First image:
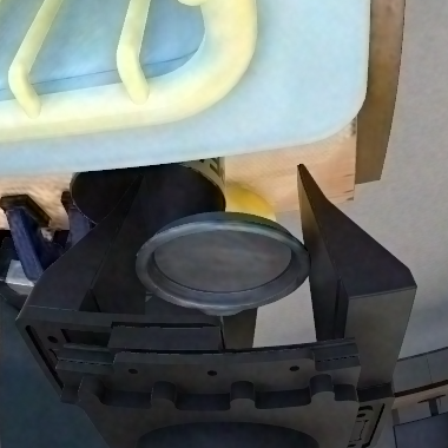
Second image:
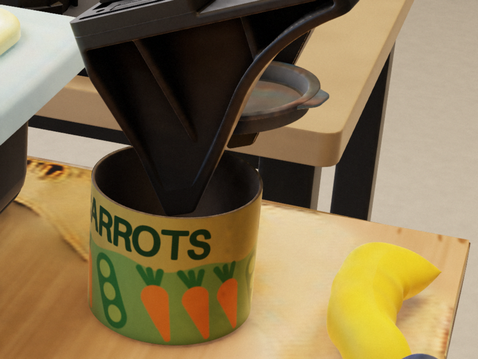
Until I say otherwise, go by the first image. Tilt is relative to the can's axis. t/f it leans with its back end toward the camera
true

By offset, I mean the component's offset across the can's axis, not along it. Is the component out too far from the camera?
Yes

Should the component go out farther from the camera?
No

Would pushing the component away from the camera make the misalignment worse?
Yes

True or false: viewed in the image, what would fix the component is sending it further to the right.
False
